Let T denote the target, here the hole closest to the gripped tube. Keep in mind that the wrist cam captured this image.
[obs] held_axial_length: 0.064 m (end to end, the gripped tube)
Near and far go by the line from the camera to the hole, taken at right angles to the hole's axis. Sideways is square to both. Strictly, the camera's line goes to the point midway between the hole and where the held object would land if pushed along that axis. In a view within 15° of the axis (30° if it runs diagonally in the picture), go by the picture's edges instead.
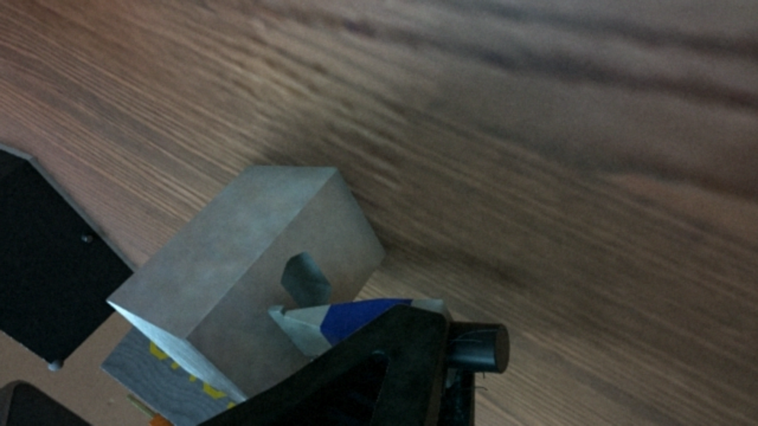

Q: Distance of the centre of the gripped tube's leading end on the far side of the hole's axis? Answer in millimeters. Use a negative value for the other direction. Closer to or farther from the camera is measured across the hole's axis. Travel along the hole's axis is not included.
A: -3.2

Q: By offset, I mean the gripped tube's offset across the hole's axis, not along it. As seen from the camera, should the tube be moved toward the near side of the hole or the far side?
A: far

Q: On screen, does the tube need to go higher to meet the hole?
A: Yes

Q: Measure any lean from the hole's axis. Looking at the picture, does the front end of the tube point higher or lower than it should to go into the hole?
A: lower

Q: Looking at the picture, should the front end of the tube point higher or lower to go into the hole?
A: higher

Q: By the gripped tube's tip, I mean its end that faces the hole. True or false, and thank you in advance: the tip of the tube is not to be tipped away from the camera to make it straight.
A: False

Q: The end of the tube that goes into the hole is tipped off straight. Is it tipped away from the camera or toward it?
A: toward
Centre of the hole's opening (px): (307, 285)
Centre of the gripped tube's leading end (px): (288, 331)
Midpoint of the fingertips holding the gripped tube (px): (437, 336)
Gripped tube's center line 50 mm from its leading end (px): (445, 343)
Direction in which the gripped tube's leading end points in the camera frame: [-0.85, 0.07, 0.53]
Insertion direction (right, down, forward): [-0.75, -0.08, 0.65]
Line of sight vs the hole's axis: 42 deg
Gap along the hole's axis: 2.3 mm
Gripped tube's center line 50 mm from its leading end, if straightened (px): (427, 385)
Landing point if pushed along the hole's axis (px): (283, 329)
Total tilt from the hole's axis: 13 deg
